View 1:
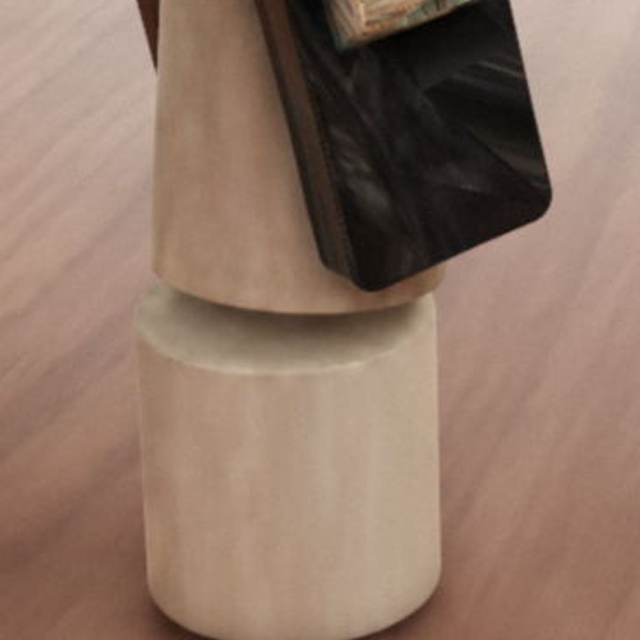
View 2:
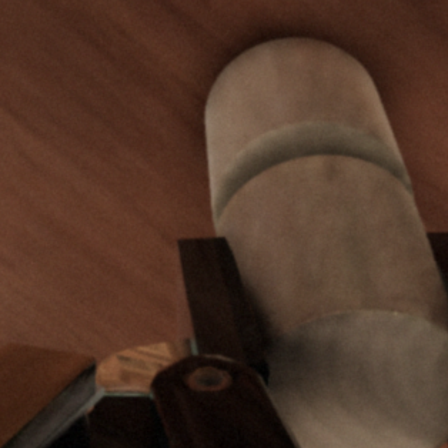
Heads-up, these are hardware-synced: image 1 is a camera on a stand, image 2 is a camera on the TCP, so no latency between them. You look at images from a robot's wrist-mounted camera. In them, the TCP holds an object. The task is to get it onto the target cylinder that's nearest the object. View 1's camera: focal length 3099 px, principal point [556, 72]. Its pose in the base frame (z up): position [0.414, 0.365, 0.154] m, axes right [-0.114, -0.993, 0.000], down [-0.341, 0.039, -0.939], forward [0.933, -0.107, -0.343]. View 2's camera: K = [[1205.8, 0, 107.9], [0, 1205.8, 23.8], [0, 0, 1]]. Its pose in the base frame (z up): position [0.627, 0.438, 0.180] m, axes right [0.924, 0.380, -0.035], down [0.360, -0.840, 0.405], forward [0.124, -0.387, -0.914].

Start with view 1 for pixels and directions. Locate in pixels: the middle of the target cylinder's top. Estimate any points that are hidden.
[285, 305]
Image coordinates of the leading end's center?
[298, 265]
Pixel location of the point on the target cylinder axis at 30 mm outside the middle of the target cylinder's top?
[275, 9]
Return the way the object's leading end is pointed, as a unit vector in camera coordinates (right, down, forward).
[-0.06, 0.97, 0.25]
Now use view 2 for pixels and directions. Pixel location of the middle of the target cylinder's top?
[313, 211]
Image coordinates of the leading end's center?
[316, 235]
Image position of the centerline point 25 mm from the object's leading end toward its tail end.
[351, 366]
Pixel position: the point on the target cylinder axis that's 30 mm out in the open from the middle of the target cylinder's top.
[342, 346]
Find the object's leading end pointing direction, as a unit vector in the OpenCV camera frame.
[-0.02, -0.49, 0.87]
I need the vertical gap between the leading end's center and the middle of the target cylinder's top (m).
0.004 m
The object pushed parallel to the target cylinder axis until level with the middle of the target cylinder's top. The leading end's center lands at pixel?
[313, 220]
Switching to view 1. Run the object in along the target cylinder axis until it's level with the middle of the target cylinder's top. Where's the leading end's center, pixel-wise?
[299, 301]
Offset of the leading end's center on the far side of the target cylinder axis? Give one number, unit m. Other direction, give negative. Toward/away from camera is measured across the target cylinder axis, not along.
+0.001
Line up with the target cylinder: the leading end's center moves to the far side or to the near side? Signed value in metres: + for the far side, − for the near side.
-0.001
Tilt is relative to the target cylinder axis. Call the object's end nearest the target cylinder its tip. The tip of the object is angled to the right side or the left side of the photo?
It is angled to the left side.
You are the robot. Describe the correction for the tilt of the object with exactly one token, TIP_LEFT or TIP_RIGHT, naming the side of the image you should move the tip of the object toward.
TIP_RIGHT
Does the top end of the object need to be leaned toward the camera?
Yes
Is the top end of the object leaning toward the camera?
No
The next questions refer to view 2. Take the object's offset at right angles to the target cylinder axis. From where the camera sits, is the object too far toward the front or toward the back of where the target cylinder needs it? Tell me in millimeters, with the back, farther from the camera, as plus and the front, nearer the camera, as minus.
+2 mm
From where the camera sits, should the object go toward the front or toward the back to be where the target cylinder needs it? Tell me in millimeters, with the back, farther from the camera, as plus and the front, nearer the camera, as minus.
-2 mm
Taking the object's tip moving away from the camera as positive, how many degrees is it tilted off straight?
-6.4°
